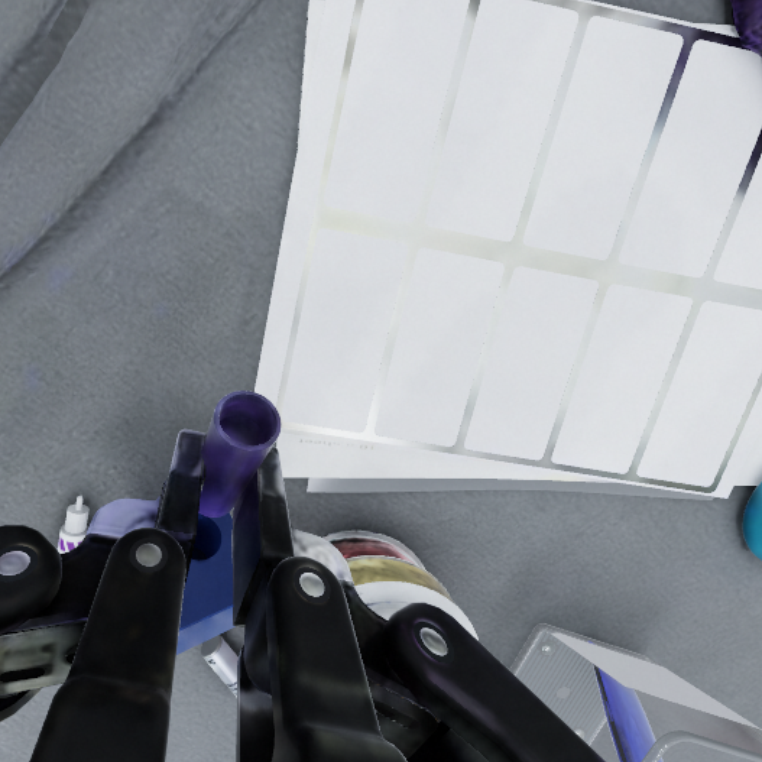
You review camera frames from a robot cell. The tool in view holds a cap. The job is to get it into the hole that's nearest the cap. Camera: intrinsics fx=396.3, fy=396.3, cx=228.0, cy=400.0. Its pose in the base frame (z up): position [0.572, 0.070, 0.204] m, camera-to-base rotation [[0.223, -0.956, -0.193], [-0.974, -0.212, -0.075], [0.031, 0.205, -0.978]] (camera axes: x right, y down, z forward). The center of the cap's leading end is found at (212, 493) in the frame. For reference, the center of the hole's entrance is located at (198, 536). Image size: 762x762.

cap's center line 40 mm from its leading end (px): (242, 430)
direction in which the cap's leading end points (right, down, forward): [-0.19, 0.53, 0.83]
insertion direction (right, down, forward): [-0.20, 0.68, 0.70]
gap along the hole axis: 33.1 mm
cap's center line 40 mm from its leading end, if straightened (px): (244, 401)
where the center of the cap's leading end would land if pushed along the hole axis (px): (196, 541)
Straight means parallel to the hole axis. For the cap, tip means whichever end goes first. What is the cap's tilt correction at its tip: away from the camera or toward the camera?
The tip needs 11° toward the camera.
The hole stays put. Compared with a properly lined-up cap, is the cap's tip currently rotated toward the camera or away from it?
The tip is rotated 11° away from the camera.
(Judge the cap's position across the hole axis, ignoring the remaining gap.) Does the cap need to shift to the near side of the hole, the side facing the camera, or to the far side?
far
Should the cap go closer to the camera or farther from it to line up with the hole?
Farther
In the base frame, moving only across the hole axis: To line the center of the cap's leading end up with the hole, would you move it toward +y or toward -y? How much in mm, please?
-y, 0.4 mm
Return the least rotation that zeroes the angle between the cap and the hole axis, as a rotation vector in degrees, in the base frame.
[0, 11, 1]
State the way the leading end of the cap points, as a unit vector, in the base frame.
[-0.71, 0.01, -0.71]
